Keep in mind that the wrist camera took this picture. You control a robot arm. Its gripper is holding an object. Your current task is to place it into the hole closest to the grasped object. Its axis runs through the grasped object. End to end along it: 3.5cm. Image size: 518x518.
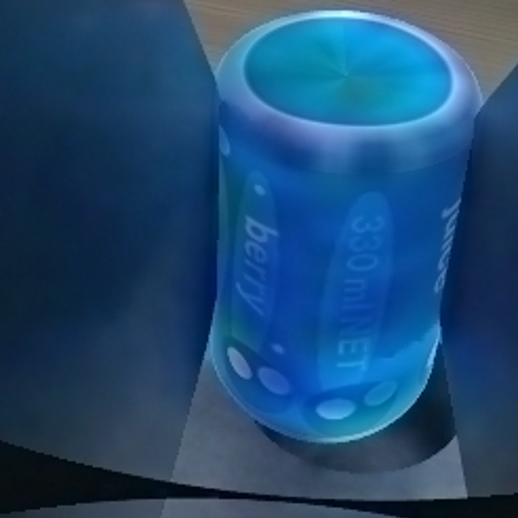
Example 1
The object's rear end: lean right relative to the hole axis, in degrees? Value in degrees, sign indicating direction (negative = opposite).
0
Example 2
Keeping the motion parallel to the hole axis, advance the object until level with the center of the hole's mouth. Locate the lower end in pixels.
(319, 380)
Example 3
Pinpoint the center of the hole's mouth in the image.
(355, 385)
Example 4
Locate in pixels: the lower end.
(320, 367)
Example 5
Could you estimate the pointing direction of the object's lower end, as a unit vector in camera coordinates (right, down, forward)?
[-0.05, 0.72, 0.69]
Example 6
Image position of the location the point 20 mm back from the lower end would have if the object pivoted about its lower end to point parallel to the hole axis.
(337, 201)
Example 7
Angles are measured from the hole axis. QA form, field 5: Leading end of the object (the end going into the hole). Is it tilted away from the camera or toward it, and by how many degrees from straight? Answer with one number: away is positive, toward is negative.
5°
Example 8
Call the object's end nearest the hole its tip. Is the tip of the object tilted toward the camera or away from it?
away
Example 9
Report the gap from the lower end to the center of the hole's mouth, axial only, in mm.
2
